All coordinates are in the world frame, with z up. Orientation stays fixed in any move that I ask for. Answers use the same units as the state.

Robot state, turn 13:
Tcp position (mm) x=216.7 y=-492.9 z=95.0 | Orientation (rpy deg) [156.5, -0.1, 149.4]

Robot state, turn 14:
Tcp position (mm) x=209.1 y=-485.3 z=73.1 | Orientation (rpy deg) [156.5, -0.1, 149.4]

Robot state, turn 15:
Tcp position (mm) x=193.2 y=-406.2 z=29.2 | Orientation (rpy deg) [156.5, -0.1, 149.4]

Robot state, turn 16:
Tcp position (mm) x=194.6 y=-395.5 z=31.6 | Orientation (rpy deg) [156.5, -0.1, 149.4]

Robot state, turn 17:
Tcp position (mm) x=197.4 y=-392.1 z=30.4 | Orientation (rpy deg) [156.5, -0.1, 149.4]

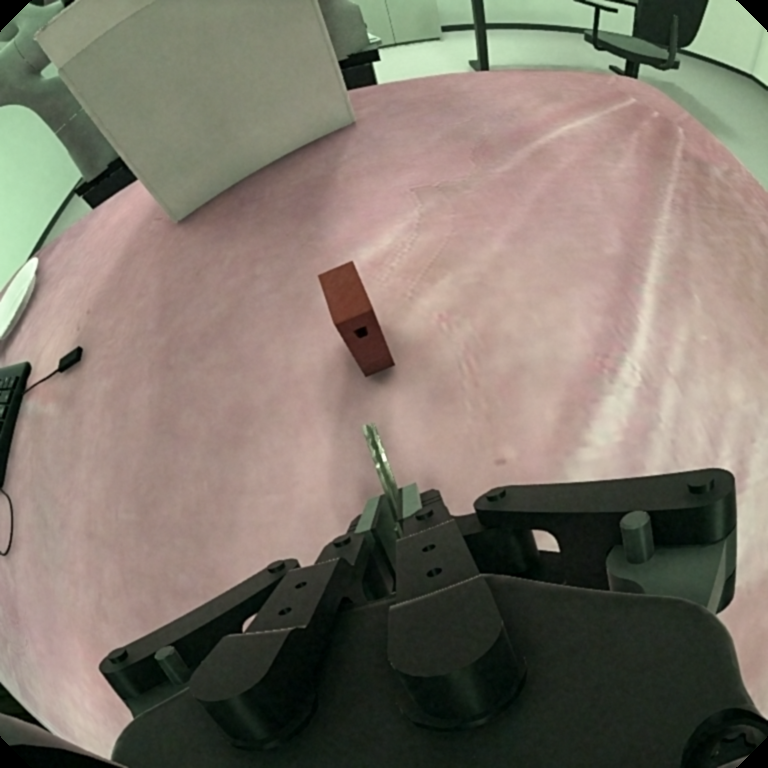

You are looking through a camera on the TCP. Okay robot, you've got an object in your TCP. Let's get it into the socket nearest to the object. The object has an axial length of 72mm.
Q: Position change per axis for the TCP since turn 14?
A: x=-11.7 y=93.2 z=-42.7
